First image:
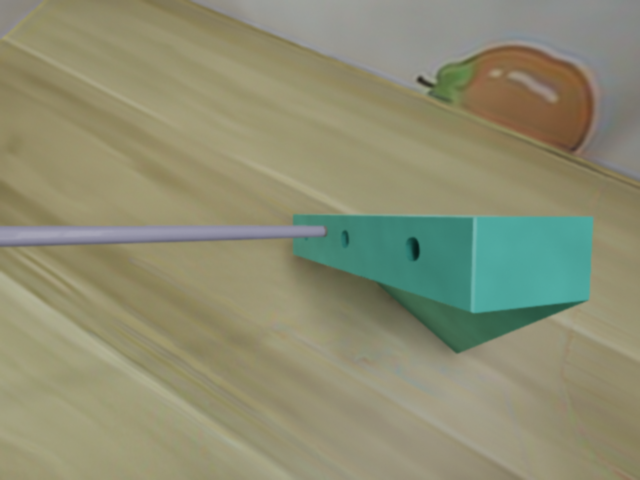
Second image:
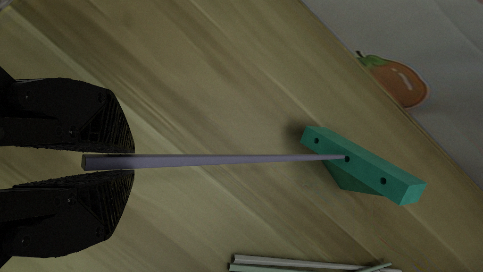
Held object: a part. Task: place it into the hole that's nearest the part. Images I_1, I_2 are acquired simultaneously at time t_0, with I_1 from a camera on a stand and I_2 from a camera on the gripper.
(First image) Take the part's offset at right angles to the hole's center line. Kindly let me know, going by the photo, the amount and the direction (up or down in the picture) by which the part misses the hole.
Up, 3 mm
